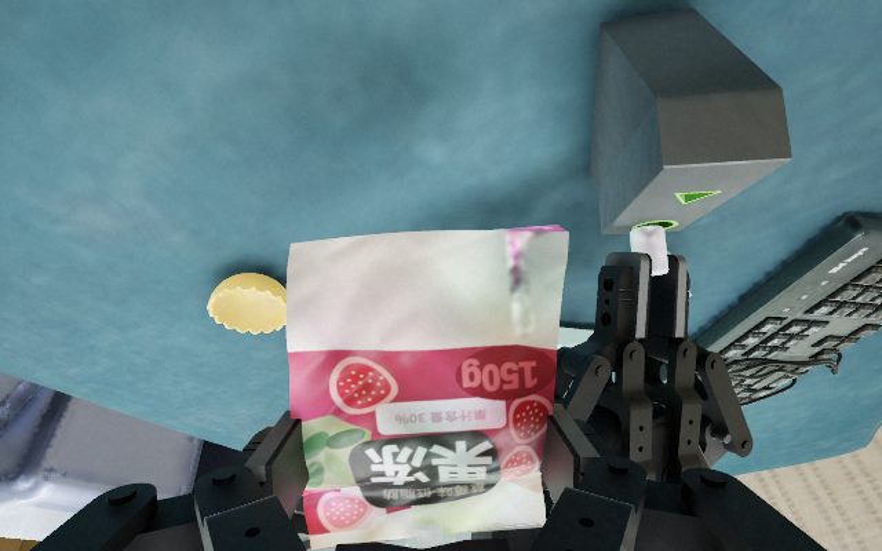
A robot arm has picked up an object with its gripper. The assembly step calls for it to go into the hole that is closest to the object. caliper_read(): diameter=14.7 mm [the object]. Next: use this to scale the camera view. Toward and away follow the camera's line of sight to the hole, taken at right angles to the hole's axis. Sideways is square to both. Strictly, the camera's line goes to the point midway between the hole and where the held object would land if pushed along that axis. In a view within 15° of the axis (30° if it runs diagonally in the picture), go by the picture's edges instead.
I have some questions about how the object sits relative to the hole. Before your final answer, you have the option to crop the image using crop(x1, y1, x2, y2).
crop(570, 150, 710, 290)
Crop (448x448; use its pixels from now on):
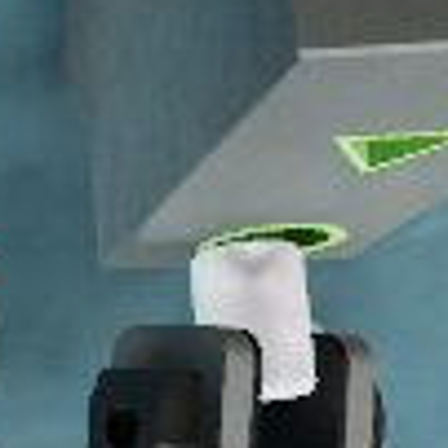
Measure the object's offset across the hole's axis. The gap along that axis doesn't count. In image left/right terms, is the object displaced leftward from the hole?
Yes
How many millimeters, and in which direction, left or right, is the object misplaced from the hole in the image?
4 mm, left
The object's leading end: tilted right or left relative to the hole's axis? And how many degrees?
1 degree left
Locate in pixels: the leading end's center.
(244, 252)
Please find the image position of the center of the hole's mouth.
(270, 242)
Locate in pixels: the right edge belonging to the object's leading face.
(301, 245)
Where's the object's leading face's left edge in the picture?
(189, 259)
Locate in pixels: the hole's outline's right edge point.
(331, 235)
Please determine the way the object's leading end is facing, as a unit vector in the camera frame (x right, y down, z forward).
[-0.02, -0.98, 0.18]
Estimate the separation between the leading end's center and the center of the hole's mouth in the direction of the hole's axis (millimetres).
1
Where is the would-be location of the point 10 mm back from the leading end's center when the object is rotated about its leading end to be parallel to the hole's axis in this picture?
(250, 319)
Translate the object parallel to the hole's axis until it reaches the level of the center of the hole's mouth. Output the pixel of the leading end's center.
(243, 243)
